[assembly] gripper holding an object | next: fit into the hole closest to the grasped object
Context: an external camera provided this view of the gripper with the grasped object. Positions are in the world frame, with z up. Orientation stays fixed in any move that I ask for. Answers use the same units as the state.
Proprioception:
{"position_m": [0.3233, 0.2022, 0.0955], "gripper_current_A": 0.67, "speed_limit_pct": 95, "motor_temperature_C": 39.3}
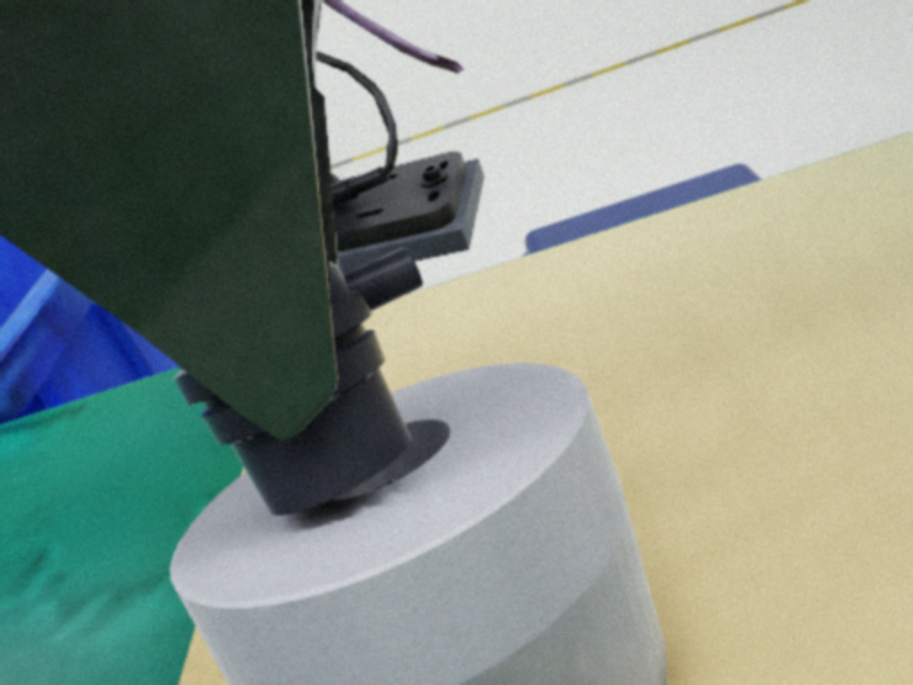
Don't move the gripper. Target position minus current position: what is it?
[0.0000, 0.0000, 0.0000]
